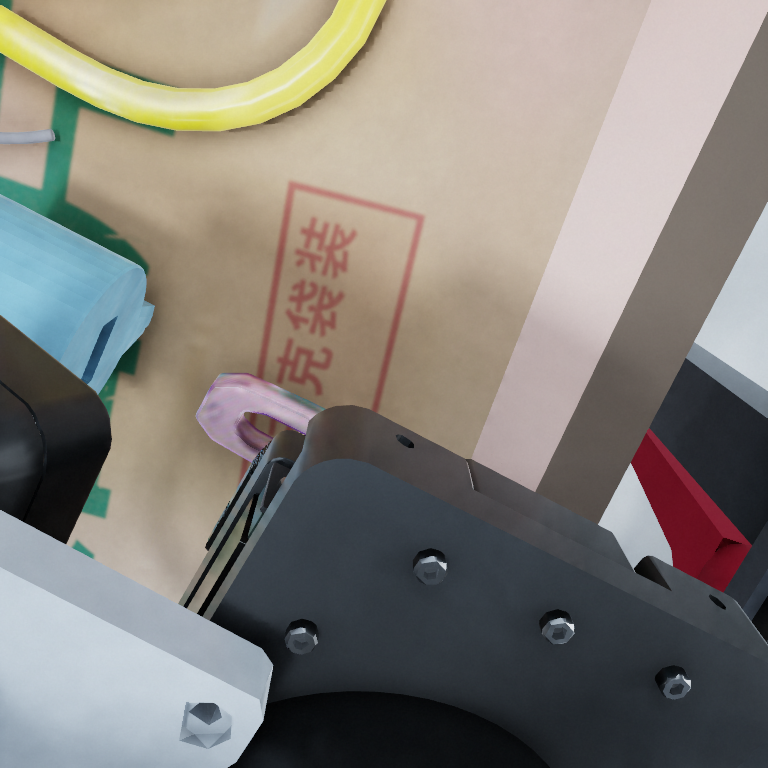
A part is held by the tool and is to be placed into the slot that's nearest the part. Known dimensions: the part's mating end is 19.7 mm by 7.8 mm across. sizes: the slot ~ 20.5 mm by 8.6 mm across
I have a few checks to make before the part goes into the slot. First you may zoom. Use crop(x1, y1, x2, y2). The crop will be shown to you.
crop(0, 210, 280, 490)
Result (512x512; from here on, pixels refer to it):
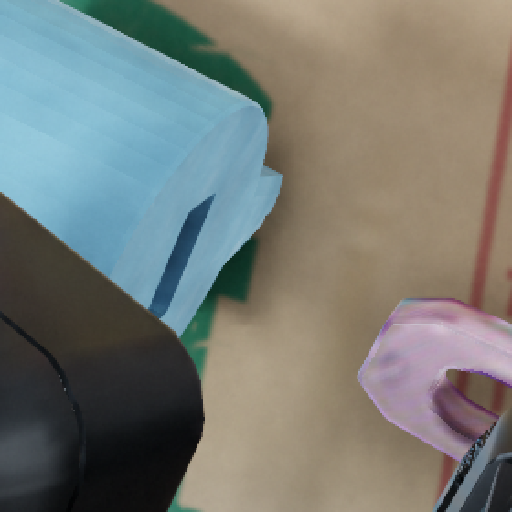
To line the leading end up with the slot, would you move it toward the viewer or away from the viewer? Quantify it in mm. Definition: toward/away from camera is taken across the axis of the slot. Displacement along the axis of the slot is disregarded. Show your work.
Leading end at (378, 337), slot at (176, 264)
Gap along the axis ≈ 28.0 mm
Pushed straight in, it lands at (187, 242)
Its miss has a component of 1.0 px toward the viewer
Scale that way ≈ 1.95 px/mm
Offset = 1.0 / 1.95 = 0.5 mm
Answer: 0.5 mm away
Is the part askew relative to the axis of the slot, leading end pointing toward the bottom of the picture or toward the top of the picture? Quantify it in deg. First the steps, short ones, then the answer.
Leading end at (378, 337)
10 mm back along its center line: (444, 371)
If it were straight, that would be at (445, 370)
The difference has a component of 1.4 px toward the bottom of the picture
At about 7.32 px/mm, that's 1.4 / 7.32 = 0.2 mm
Its back end leans asin(0.2 / 10) = 1° that way, so its leading end points toward the top of the picture
Answer: 1° up
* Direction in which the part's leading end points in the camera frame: [-0.87, -0.47, -0.15]
